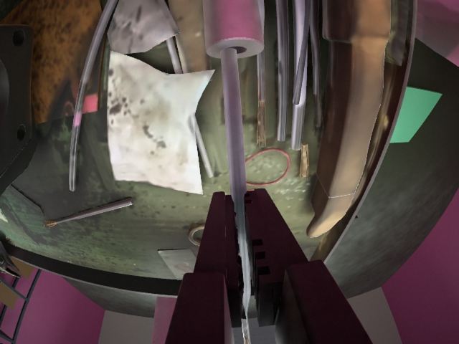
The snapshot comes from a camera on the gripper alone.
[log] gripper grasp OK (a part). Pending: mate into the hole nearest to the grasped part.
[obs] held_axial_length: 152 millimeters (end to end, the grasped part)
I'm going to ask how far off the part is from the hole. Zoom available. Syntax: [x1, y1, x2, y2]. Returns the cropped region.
[180, 20, 300, 140]
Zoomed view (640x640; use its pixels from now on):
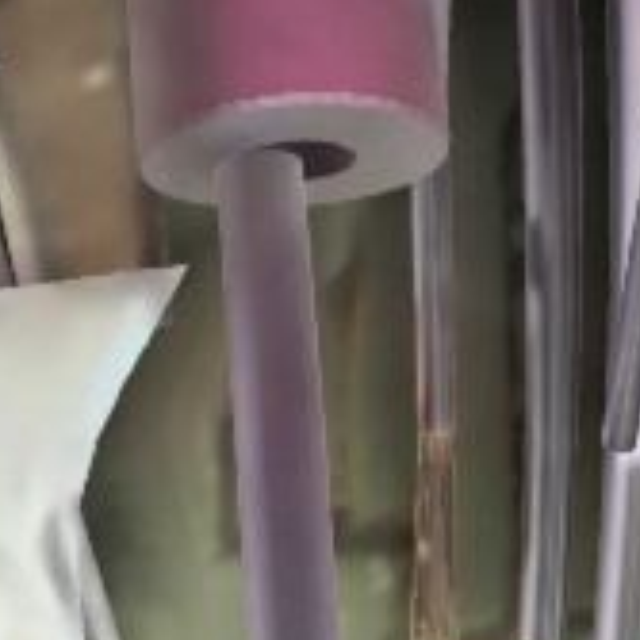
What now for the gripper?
Move the part 2.0 mm right and 2.1 mm to the far side. Then slide it straight in.
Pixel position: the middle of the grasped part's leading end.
(258, 164)
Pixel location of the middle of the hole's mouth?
(294, 161)
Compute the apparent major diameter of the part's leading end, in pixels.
86
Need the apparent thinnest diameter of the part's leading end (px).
28
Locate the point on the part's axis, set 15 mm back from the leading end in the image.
(280, 418)
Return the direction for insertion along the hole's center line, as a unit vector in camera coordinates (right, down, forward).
[-0.08, -0.97, -0.24]
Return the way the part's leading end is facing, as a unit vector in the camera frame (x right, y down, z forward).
[-0.08, -0.97, -0.22]
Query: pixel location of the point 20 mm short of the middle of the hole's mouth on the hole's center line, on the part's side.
(322, 492)
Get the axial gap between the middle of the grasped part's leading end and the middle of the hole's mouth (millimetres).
0.8
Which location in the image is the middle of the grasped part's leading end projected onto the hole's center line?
(295, 174)
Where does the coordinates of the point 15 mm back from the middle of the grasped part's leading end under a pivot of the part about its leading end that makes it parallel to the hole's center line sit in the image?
(279, 418)
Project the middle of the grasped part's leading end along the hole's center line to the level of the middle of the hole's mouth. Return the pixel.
(257, 152)
